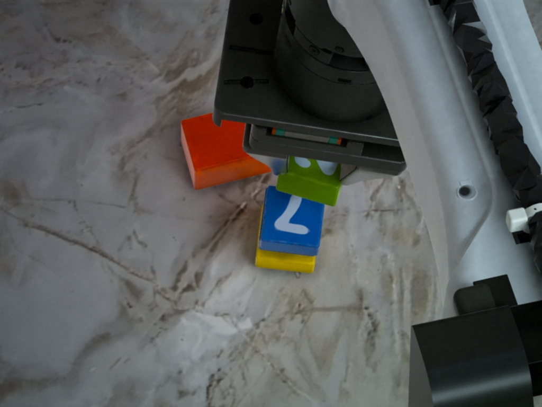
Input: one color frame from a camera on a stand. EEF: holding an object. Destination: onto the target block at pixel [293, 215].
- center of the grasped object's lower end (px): [312, 178]
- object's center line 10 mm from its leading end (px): [315, 163]
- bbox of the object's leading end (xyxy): [274, 148, 350, 208]
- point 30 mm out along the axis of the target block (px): [296, 194]
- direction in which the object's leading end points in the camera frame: [-0.12, 0.66, 0.74]
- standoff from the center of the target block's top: 24 mm
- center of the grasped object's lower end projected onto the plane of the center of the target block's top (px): [309, 195]
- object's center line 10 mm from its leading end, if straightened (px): [313, 170]
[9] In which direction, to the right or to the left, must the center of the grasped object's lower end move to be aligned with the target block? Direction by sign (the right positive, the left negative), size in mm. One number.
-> -6
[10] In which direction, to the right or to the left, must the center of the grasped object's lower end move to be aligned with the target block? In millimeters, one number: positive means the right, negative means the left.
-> -6
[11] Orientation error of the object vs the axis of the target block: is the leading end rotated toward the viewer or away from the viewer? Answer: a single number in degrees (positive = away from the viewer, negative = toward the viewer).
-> -23
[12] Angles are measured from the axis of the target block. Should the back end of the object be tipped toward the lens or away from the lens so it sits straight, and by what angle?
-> Toward the lens, 23°
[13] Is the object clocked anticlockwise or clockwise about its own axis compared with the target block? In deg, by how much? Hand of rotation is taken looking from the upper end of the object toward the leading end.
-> clockwise, 11 degrees
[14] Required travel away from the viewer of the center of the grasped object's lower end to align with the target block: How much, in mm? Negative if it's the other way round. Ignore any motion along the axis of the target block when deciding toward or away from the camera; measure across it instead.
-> -11
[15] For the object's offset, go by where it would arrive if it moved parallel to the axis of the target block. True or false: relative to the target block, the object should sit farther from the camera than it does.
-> False
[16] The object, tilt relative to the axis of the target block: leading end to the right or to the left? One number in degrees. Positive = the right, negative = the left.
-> -2
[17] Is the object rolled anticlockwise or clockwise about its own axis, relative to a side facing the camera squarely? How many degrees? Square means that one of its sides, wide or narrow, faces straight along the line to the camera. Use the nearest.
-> clockwise, 7 degrees
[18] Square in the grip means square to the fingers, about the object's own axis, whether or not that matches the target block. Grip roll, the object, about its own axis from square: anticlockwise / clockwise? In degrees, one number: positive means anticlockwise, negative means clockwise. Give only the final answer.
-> -11
